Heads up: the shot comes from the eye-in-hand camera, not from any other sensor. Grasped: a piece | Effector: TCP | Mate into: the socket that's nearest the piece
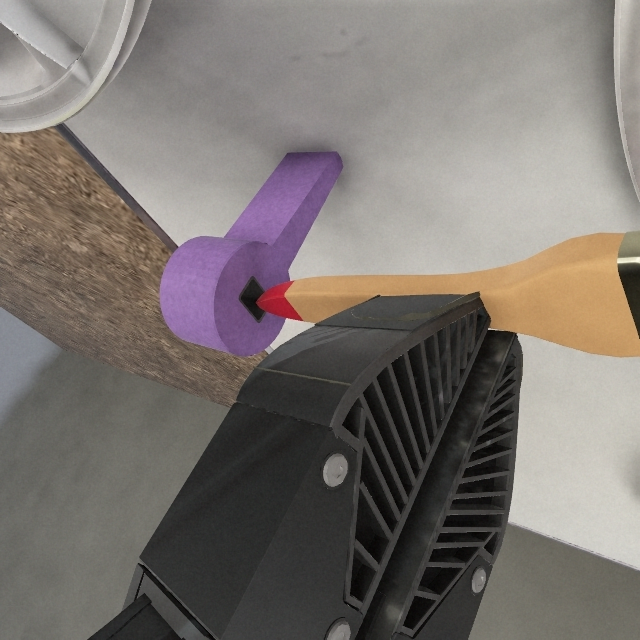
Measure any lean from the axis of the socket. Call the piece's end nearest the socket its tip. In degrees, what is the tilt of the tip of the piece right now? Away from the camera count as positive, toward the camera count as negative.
+16°
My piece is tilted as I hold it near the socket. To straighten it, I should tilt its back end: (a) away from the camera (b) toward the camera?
a
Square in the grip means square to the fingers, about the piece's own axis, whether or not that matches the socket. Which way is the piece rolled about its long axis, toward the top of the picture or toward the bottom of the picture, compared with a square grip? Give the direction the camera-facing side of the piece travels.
up
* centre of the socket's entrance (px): (255, 300)
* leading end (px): (261, 301)
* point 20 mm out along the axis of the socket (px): (306, 309)
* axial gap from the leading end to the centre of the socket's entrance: 2.5 mm
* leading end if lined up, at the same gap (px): (261, 301)
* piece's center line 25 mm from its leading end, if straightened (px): (326, 313)
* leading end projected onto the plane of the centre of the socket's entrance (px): (255, 300)
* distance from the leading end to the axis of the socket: 0.1 mm
